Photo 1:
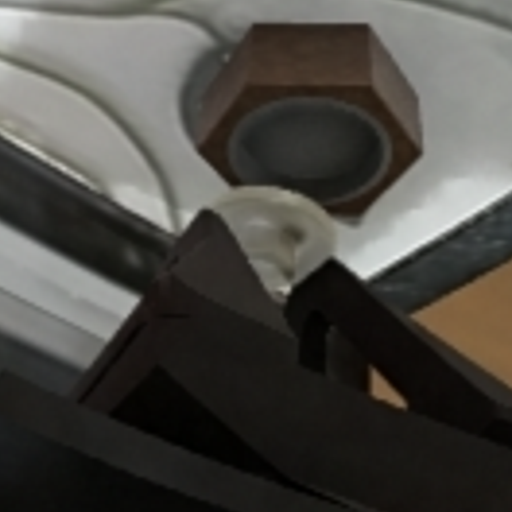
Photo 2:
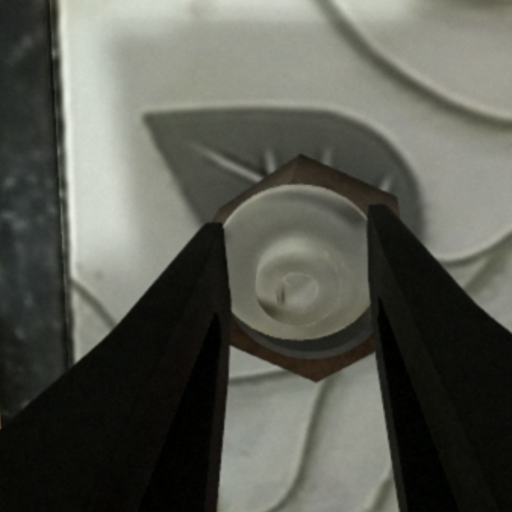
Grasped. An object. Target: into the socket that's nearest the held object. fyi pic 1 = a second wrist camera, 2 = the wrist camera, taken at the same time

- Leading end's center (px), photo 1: (268, 231)
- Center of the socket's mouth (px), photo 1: (309, 155)
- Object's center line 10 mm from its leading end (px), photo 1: (261, 267)
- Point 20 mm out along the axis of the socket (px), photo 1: (307, 229)
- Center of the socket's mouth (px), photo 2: (304, 290)
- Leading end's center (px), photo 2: (298, 258)
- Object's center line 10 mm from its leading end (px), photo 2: (297, 288)
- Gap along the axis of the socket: 12 mm
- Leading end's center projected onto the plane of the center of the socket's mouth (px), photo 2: (304, 229)
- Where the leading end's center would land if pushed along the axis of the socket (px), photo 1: (270, 188)

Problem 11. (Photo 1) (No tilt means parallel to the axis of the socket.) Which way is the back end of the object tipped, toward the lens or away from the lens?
Toward the lens

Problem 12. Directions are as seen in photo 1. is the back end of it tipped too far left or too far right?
left

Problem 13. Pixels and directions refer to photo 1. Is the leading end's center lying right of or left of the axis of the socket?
Left

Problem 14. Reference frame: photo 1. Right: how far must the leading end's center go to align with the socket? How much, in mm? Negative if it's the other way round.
8

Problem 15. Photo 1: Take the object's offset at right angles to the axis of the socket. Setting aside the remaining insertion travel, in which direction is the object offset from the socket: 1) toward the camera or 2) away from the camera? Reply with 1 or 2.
2

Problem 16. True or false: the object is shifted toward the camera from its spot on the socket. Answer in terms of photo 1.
False
